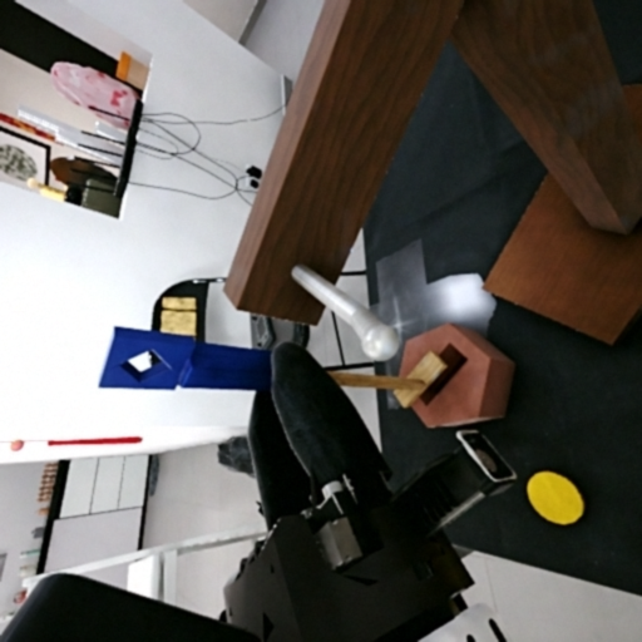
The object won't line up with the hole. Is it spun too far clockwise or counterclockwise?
It's spun 3° too far clockwise.
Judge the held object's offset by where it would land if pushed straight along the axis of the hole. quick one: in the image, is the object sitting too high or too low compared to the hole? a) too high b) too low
b
